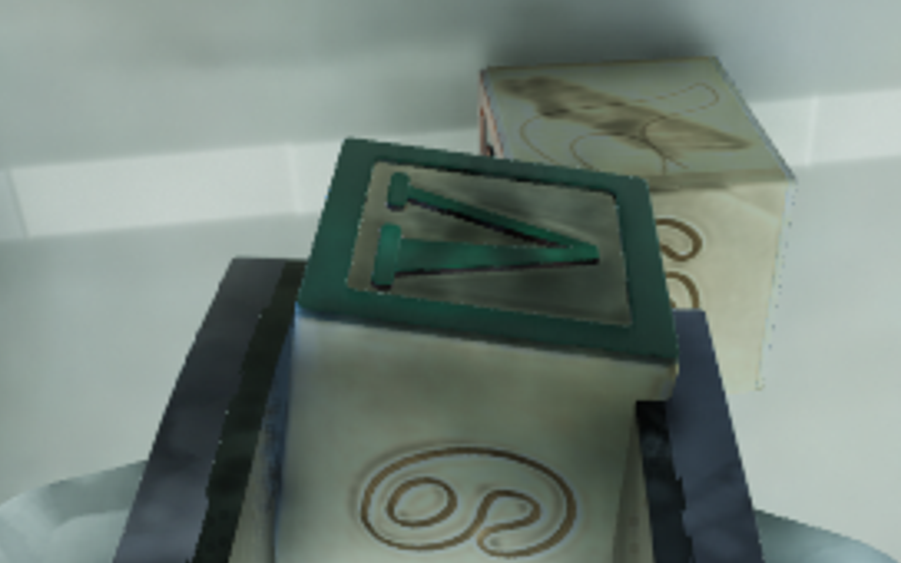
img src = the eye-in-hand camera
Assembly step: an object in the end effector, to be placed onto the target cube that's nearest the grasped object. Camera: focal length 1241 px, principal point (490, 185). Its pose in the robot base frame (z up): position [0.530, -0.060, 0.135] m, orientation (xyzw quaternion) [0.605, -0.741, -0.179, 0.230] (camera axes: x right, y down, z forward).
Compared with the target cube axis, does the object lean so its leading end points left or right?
right

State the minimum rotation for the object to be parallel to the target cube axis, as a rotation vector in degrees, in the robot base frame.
[8, -7, 0]

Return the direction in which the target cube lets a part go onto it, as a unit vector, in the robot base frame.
[0.00, 0.00, -1.00]

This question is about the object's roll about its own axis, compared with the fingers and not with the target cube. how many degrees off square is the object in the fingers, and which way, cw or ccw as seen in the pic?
7.8° cw

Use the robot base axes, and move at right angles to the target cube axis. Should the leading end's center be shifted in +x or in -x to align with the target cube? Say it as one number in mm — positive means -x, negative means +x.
10.9

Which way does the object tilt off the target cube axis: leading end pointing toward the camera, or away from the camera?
away

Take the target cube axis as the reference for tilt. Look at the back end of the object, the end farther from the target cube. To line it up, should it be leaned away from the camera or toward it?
Away

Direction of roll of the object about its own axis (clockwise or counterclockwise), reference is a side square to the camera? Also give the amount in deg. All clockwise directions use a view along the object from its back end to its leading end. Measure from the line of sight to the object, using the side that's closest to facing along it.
4.7° clockwise

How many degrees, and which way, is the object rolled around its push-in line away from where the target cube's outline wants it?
8.9° clockwise.

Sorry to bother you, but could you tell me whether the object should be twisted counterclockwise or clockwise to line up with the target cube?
Counterclockwise

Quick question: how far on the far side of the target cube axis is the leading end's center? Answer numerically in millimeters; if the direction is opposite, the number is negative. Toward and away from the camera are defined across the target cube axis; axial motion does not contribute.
-12.4

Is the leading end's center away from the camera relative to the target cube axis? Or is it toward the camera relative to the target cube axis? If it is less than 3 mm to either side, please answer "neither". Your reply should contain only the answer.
toward

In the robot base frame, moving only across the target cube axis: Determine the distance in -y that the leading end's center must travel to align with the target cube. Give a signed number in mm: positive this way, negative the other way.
18.4

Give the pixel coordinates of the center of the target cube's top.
(648, 302)

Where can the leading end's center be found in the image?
(472, 287)

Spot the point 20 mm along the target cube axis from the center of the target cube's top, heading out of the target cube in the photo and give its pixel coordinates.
(695, 431)

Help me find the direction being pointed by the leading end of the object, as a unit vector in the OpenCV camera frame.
[0.03, -0.46, 0.89]

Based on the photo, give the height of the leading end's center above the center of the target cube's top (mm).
4.9

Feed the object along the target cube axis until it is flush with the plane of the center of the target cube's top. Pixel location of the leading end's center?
(467, 259)
